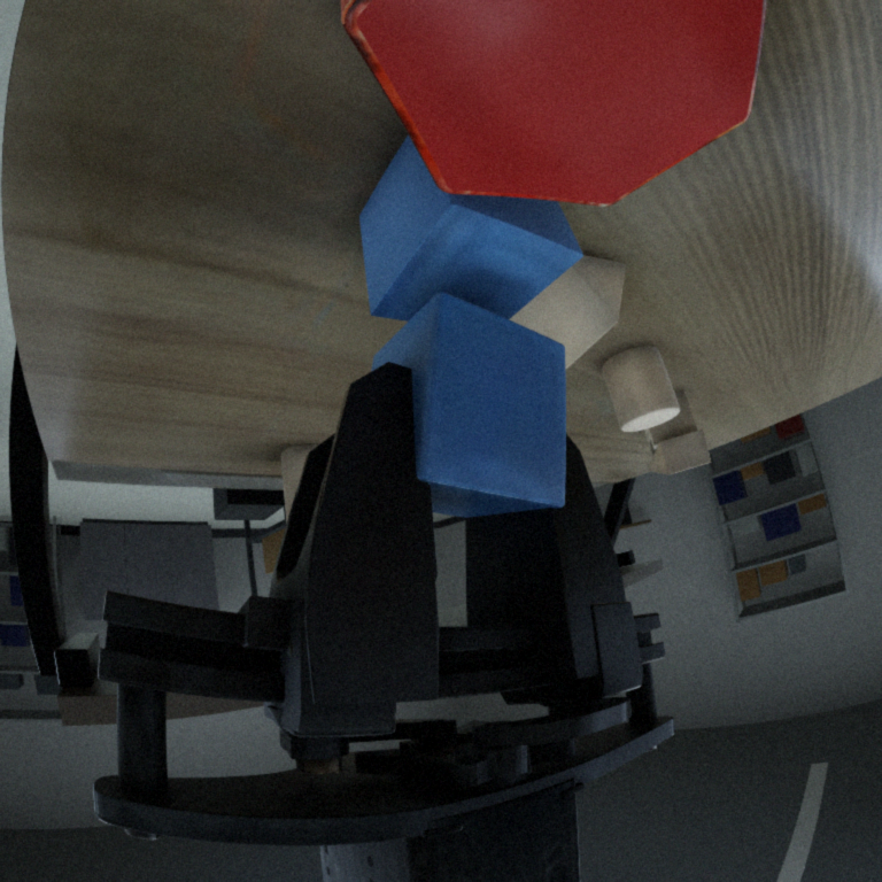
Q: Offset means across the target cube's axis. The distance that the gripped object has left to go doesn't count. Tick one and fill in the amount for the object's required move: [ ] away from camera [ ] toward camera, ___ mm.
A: Toward camera, 9 mm

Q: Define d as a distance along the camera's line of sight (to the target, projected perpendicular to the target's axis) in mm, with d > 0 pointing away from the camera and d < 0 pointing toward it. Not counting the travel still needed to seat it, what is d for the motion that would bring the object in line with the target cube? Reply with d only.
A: -9

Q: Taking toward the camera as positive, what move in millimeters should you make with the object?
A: 9 mm

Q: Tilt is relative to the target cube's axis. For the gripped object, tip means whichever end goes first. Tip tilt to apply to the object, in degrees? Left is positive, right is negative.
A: +15°

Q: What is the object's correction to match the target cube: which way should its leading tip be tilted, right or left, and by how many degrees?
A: Left, 15 degrees

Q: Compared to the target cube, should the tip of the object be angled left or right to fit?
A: Left.

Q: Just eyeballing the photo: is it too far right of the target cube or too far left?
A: It's too far left.
